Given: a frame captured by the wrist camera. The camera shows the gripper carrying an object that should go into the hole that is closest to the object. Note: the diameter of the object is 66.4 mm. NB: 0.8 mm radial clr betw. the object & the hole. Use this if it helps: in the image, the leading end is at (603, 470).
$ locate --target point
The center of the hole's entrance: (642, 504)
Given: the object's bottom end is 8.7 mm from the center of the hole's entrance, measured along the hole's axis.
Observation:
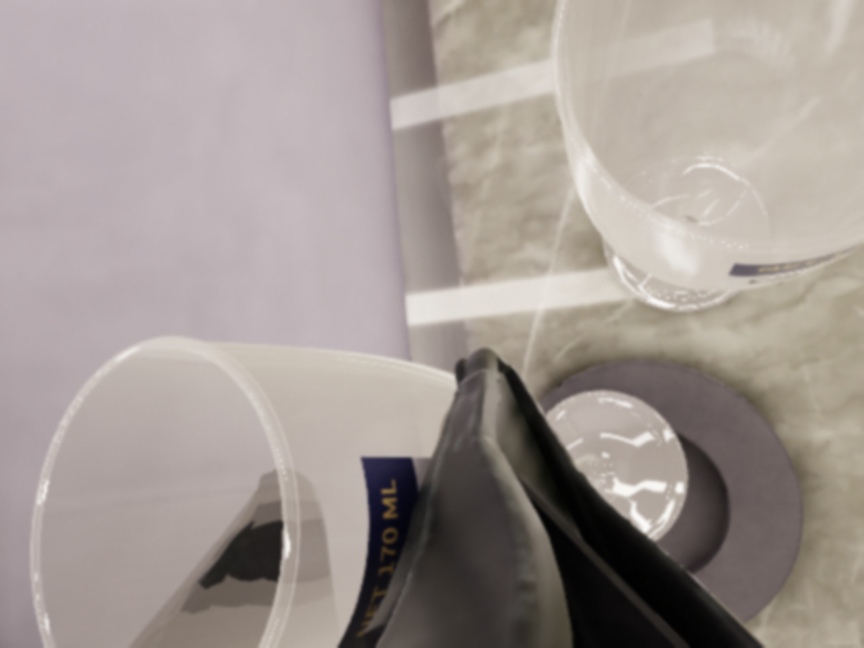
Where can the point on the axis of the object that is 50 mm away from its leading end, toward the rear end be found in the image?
(567, 474)
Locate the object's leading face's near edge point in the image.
(618, 392)
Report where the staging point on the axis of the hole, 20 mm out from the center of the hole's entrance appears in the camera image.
(641, 519)
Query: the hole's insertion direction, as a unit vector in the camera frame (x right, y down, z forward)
[0.33, -0.04, 0.94]
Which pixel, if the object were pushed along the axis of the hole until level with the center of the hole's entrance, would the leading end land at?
(604, 465)
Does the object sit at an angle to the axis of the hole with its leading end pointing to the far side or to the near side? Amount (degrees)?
Far side, 10°
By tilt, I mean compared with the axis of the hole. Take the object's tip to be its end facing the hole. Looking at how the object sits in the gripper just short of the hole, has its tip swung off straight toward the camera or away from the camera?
Its tip has swung 10° away from the camera.
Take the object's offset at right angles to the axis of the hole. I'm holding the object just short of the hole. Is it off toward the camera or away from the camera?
It's off toward the camera.
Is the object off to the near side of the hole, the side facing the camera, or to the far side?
near
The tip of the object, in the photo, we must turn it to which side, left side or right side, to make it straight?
left
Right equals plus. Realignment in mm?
17.6 mm
